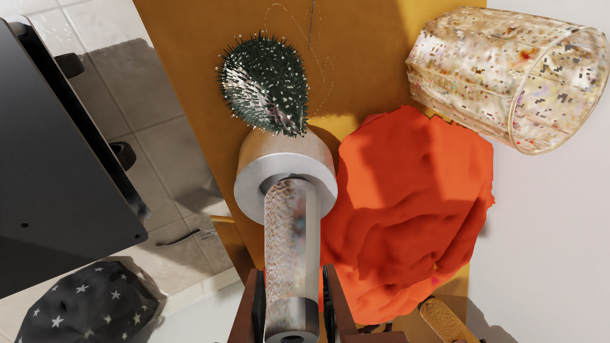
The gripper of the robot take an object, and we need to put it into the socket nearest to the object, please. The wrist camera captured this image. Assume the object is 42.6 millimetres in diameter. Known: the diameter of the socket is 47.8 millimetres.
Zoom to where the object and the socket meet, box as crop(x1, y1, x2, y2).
crop(170, 43, 470, 343)
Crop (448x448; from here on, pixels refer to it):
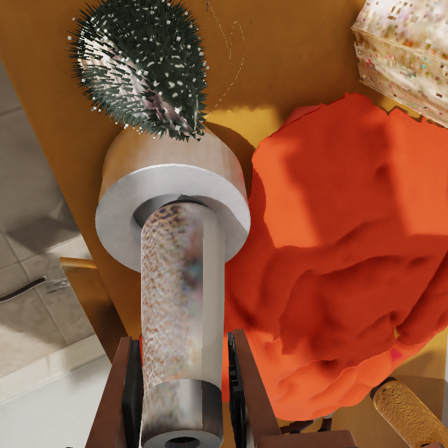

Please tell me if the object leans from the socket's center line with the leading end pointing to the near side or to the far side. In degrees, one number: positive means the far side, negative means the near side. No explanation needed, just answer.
-4.2

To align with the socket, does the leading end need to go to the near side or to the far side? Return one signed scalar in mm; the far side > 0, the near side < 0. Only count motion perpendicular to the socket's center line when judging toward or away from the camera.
10

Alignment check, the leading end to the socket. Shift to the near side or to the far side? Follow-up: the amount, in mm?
Far side, 10 mm

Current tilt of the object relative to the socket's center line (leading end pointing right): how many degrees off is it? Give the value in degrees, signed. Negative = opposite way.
0.2

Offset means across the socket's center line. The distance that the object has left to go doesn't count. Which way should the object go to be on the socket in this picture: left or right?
left

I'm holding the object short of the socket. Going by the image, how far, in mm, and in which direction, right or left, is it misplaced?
5 mm, right

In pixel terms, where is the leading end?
[183, 220]

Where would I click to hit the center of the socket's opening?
[173, 227]

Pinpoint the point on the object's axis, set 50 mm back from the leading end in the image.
[183, 300]

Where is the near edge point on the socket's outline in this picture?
[173, 193]

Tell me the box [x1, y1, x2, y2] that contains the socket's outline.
[129, 193, 216, 257]

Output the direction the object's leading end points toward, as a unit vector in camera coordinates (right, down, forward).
[-0.03, -0.68, 0.73]

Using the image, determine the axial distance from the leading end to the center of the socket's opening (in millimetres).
5 mm

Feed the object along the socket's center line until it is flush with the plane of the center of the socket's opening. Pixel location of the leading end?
[183, 213]

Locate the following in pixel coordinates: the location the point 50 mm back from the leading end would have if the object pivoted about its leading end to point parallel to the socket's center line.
[183, 295]
